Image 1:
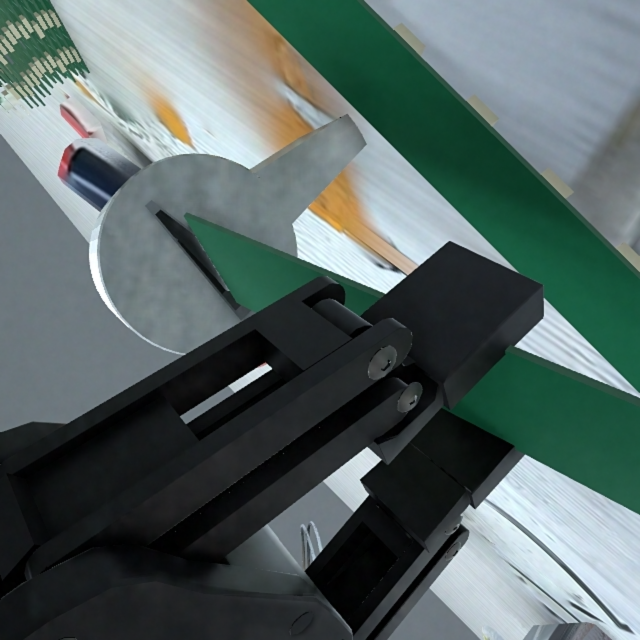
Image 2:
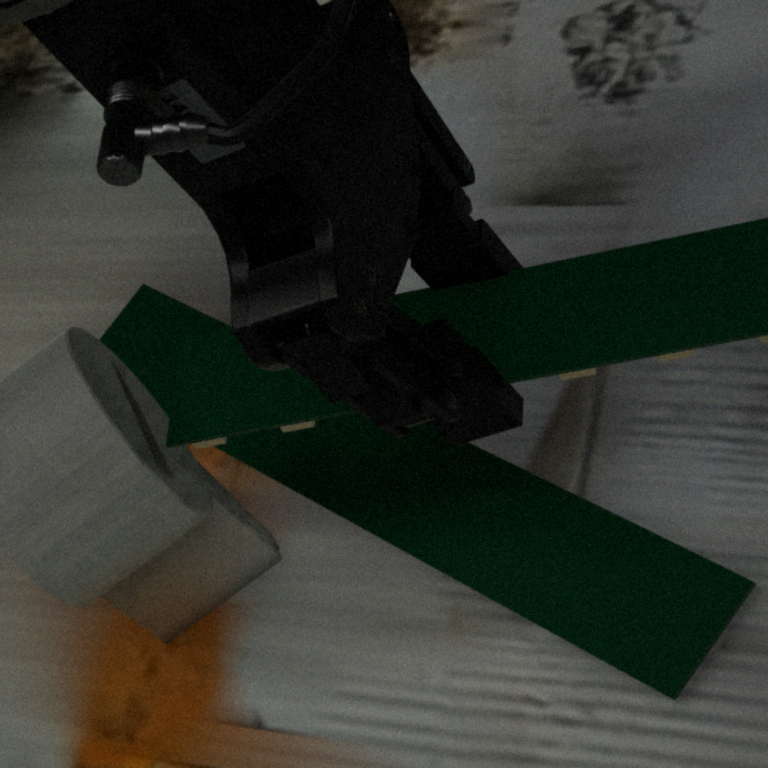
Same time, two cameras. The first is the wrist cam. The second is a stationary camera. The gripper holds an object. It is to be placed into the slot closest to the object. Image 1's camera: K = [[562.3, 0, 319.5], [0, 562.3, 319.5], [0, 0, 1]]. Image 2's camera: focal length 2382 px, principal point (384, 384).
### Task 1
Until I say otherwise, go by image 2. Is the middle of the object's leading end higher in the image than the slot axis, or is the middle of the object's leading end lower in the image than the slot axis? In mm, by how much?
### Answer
Lower, 0.2 mm

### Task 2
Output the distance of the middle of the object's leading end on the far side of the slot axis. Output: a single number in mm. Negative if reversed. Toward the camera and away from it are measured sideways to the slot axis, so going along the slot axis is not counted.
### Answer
-0.3

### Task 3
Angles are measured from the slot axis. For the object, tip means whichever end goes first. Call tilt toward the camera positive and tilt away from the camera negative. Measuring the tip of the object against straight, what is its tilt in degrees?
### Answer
-17°

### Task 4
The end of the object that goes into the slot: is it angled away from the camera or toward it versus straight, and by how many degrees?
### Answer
Away from the camera, 17°

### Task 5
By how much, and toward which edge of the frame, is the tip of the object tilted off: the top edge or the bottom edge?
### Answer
23° toward the top edge

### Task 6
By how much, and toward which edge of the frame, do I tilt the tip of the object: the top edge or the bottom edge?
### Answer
23° toward the bottom edge
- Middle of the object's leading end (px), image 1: (215, 258)
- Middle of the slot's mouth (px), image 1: (205, 256)
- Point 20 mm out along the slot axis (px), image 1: (226, 256)
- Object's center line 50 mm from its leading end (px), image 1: (369, 330)
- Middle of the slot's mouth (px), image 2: (141, 419)
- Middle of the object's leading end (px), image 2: (176, 394)
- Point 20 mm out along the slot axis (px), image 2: (210, 367)
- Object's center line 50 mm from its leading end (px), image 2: (376, 355)
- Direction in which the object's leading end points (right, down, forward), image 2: [-0.92, 0.18, 0.35]
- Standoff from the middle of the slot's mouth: 9.9 mm
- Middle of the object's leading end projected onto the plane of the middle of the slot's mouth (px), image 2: (142, 420)
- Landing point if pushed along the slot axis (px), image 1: (206, 258)

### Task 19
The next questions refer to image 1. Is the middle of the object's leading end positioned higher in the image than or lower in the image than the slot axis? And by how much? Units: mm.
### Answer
Lower, 0.3 mm

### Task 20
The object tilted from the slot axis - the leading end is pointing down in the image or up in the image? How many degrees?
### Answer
Up, 17°

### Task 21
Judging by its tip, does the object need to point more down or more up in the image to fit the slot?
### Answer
down
